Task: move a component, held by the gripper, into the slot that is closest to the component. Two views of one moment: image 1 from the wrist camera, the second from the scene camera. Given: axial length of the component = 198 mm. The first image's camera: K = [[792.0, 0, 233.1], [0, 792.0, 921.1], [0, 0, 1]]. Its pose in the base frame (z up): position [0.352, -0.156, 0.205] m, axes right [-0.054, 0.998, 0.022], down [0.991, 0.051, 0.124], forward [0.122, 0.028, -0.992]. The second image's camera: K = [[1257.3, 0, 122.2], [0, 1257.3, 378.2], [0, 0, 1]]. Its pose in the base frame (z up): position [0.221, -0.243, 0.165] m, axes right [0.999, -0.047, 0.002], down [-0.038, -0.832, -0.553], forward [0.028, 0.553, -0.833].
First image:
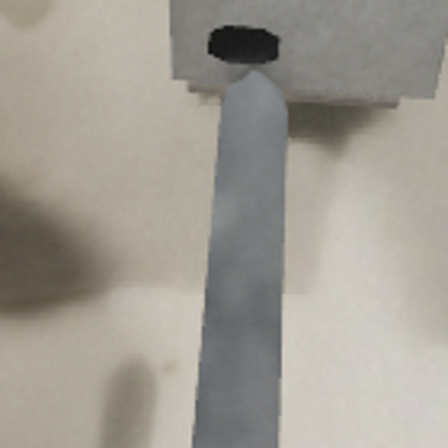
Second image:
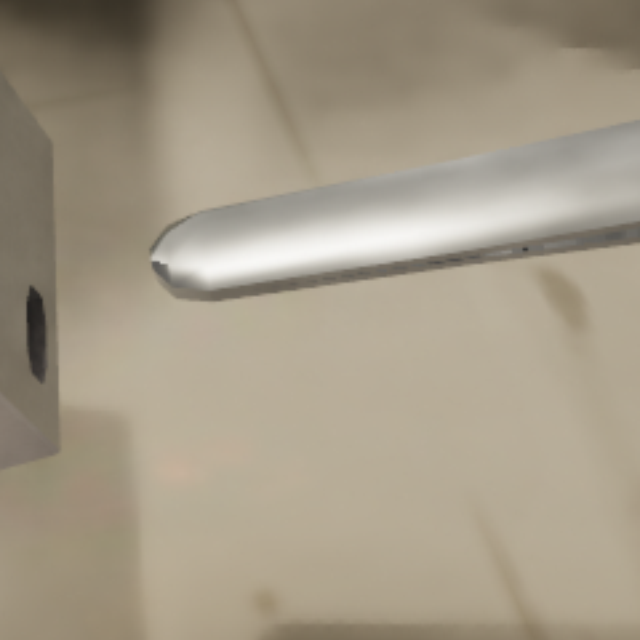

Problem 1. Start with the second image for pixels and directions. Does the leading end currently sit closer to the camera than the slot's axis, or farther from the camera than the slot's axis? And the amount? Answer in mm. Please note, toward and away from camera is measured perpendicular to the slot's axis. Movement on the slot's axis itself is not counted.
0.4 mm closer

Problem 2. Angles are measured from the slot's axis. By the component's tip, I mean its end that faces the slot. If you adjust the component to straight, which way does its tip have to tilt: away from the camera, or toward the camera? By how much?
Away from the camera, 9.5 degrees

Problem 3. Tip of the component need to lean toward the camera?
No

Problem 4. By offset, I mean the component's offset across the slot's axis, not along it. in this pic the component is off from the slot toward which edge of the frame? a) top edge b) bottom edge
a

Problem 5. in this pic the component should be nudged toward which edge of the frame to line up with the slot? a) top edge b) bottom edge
b

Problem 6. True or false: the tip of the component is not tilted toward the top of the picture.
False

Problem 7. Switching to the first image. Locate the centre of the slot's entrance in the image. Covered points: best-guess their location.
(243, 45)

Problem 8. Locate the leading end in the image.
(255, 85)

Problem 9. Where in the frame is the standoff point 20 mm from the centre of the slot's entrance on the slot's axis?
(239, 118)

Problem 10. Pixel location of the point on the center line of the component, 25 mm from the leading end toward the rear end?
(248, 220)

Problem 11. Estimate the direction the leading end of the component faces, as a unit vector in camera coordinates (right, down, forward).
[0.05, -0.99, 0.09]

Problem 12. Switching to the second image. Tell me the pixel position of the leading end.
(153, 264)

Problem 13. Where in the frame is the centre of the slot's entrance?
(36, 334)

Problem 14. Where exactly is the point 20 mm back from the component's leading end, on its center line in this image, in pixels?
(334, 233)

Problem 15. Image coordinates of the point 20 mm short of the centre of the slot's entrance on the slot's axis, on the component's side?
(197, 283)

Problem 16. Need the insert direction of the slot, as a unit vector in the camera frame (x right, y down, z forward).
[-0.91, 0.27, 0.32]

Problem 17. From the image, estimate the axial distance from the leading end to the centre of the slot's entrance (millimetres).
16.0

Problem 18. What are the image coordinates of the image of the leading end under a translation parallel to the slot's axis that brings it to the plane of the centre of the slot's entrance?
(26, 306)

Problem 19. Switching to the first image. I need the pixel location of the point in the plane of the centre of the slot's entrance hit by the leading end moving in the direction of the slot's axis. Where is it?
(258, 27)

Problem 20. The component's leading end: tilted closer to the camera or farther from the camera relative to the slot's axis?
Closer

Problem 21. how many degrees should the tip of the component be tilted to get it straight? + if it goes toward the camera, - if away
-12.3°
